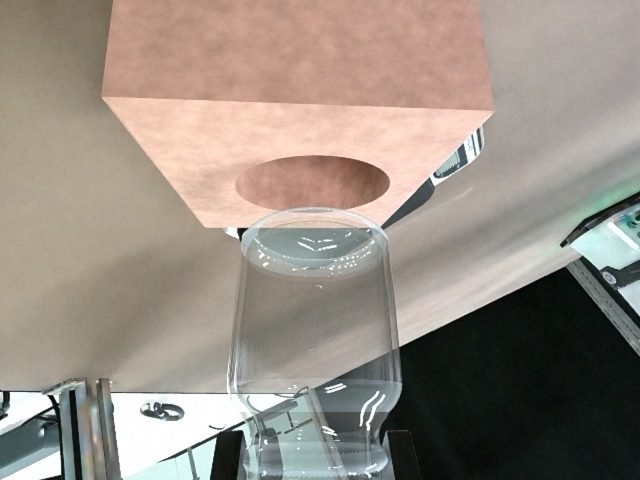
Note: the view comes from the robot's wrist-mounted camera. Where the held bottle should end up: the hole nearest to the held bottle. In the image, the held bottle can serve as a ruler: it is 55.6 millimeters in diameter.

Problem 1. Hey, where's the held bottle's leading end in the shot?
[315, 237]
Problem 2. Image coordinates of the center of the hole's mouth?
[312, 190]
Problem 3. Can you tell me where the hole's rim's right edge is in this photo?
[388, 188]
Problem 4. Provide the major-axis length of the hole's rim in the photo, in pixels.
155 px
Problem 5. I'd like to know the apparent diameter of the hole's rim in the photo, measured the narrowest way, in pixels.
57 px
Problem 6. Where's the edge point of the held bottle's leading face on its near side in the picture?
[315, 203]
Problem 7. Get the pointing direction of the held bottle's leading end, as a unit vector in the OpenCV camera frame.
[0.00, -0.90, 0.43]
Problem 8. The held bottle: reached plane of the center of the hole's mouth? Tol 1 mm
No
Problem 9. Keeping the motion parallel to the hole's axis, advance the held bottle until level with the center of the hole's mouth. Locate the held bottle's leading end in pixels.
[314, 198]
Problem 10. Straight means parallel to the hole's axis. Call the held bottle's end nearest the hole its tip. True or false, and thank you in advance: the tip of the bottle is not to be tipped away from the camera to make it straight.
True
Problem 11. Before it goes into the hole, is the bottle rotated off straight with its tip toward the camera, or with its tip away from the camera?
It's rotated with its tip away from the camera.
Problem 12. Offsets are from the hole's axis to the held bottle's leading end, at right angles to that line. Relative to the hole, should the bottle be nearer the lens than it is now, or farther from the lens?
Nearer
